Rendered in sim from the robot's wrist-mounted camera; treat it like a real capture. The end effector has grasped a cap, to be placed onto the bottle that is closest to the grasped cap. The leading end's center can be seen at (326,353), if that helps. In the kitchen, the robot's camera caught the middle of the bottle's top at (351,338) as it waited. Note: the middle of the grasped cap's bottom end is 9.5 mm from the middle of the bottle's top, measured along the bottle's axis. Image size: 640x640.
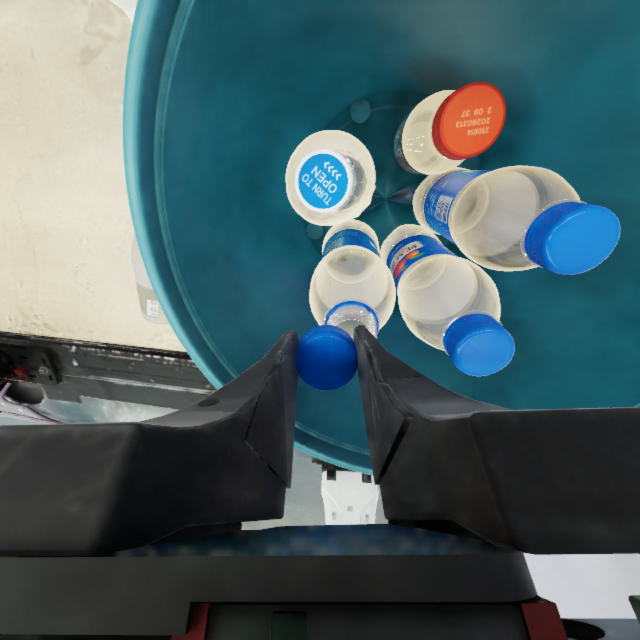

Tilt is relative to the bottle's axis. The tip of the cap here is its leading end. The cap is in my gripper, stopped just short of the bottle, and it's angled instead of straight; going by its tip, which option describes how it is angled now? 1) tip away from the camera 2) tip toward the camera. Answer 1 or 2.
1

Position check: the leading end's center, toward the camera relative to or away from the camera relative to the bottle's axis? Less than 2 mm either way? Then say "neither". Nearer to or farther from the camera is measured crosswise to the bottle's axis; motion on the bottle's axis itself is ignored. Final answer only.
Away

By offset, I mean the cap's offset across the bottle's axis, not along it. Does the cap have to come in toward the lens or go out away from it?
in

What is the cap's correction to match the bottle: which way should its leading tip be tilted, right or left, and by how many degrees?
Right, 3.7 degrees

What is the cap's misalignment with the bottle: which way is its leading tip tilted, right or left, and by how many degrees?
Left, 3.7 degrees
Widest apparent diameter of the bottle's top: 47 px
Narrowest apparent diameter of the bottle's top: 40 px
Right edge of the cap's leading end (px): (356,355)
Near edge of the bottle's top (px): (353,317)
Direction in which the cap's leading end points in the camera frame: [0.02, -0.22, 0.98]
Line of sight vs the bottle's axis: 30.3°
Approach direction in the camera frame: [0.09, -0.45, 0.89]
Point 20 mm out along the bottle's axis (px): (351,360)
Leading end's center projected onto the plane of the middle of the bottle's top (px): (327,343)
